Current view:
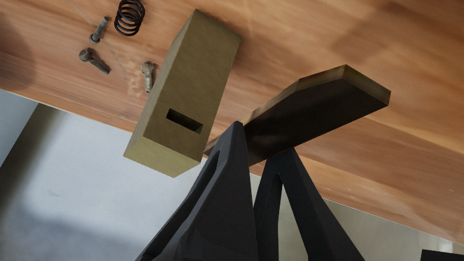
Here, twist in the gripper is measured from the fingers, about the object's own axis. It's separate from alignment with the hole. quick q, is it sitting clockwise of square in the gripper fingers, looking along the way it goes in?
yes
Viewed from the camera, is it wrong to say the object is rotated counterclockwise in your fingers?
Yes
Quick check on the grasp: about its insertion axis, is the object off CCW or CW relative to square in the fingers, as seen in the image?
CW
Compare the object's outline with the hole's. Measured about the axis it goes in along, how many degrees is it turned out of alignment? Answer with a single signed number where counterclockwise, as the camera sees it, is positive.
-7 degrees
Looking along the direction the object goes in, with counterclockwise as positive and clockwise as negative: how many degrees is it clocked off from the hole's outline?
-7°
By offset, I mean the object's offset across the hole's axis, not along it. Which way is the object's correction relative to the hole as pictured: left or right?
Left
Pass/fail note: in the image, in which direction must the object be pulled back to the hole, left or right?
Left
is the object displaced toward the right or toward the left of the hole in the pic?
toward the right
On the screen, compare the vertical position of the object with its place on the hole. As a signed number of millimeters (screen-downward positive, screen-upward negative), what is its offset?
+24.2 mm
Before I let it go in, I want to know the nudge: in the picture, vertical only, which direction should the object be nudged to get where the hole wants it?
Up
